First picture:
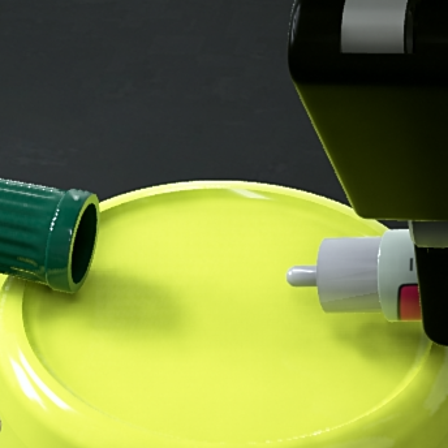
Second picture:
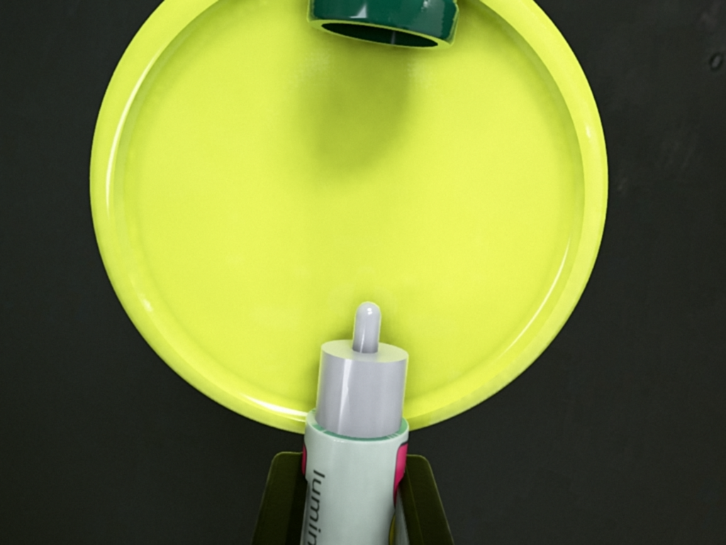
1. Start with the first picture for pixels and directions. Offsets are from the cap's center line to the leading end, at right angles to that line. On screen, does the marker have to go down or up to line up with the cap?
Down
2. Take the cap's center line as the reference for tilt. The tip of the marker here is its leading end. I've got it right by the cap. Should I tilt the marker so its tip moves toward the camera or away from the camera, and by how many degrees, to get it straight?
Tip toward the camera, 6°
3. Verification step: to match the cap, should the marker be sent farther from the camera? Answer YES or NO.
NO
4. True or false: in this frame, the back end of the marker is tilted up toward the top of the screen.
True
